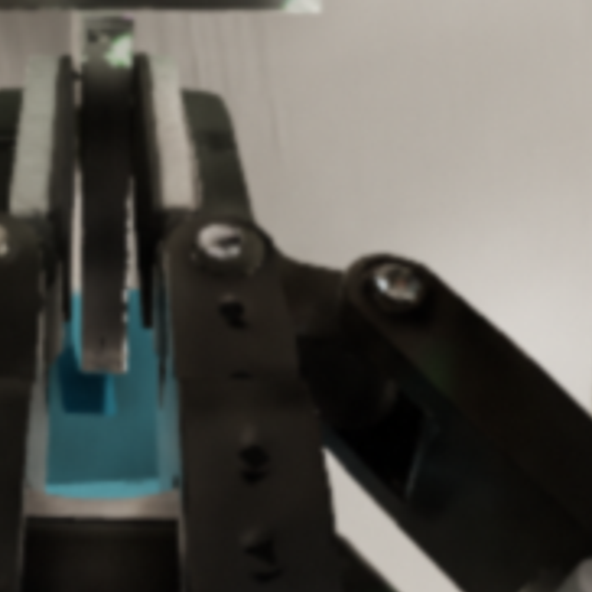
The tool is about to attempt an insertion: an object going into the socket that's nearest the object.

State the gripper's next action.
Tilt the object's tail end 23° toward the viewer, pivoting on its leading end. Move the object 2 mm to the left. Then guide it straight in.

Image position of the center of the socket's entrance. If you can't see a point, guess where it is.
(84, 379)

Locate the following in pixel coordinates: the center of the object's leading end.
(98, 355)

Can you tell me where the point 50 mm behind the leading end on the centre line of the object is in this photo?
(100, 65)

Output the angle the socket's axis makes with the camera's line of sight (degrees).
36°

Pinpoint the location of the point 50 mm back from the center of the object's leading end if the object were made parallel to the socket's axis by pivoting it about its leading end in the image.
(104, 122)

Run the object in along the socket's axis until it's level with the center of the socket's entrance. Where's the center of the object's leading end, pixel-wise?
(97, 381)

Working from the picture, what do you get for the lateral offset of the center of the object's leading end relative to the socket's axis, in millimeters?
2 mm
